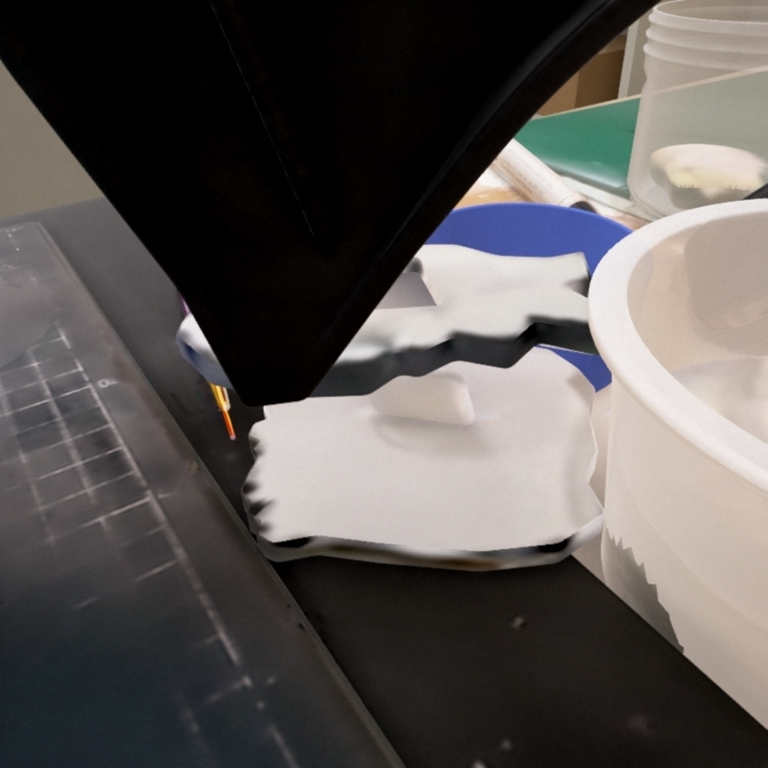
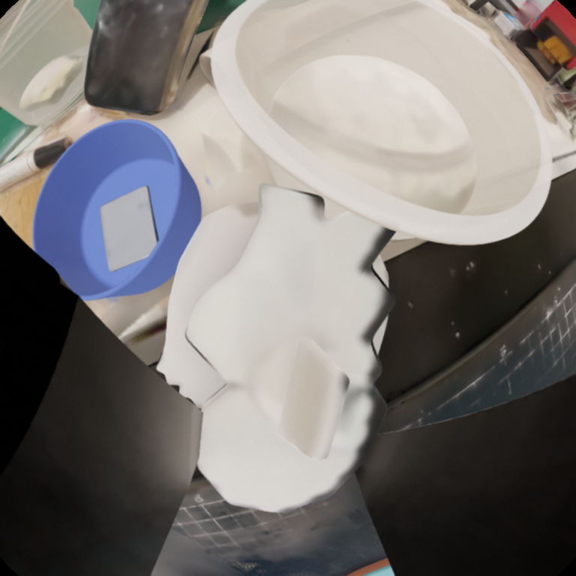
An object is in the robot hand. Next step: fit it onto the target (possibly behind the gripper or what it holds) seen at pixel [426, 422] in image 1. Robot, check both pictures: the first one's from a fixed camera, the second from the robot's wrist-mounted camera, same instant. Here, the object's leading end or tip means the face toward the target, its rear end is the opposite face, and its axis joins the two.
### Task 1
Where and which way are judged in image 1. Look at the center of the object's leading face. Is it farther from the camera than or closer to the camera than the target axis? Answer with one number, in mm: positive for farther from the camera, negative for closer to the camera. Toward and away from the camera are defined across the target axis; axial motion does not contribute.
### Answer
-5.8
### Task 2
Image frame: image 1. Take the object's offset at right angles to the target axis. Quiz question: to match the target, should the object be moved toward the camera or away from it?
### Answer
Away from it
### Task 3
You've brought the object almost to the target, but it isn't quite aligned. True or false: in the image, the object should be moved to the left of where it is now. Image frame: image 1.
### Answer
False
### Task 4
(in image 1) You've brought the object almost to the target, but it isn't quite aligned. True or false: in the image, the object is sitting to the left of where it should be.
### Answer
True
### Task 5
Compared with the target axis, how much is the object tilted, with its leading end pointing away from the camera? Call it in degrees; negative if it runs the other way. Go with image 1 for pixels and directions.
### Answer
2
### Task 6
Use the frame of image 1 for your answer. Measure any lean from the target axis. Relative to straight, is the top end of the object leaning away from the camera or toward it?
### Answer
It leans 2 degrees toward the camera.
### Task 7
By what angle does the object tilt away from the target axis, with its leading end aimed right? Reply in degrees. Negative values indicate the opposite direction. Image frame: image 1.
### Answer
5
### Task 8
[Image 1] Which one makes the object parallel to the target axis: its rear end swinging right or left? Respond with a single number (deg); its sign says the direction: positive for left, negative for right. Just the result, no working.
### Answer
-5
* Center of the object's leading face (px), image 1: (389, 322)
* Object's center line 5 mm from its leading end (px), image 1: (386, 301)
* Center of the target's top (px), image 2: (274, 326)
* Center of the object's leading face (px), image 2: (290, 377)
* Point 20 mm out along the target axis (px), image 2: (272, 334)
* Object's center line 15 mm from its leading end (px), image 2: (294, 408)
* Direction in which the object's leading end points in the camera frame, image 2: [-0.04, -0.06, 1.00]
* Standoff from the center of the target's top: 30.5 mm
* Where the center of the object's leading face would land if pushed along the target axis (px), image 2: (287, 351)
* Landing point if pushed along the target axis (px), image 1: (393, 438)
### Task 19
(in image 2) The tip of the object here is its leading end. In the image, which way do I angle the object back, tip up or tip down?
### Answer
Tip down
